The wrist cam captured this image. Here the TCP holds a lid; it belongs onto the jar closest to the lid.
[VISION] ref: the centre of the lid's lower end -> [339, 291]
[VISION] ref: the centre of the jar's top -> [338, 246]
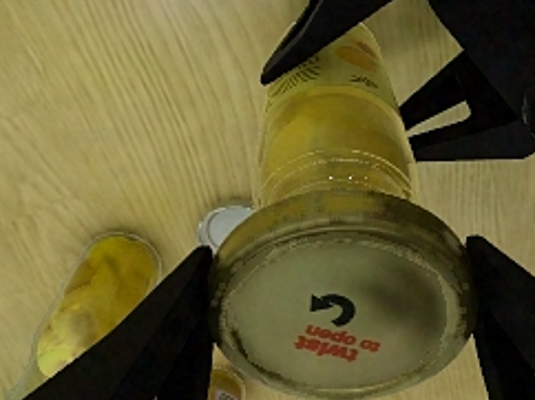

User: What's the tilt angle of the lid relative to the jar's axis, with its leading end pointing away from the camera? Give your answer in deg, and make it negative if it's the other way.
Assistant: 0
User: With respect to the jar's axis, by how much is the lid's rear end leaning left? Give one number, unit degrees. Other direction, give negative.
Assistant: 0
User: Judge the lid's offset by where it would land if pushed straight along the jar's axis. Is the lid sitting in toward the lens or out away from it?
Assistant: in
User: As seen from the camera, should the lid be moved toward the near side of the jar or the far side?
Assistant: far
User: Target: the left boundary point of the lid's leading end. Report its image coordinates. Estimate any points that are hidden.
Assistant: [210, 297]
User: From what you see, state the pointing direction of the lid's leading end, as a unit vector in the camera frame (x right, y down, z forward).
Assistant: [0.01, -0.48, 0.88]
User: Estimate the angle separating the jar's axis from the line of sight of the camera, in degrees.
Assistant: 44
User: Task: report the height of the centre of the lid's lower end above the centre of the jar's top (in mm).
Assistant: 32
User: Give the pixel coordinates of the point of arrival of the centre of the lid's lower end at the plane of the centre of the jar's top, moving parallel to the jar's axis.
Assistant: [334, 197]
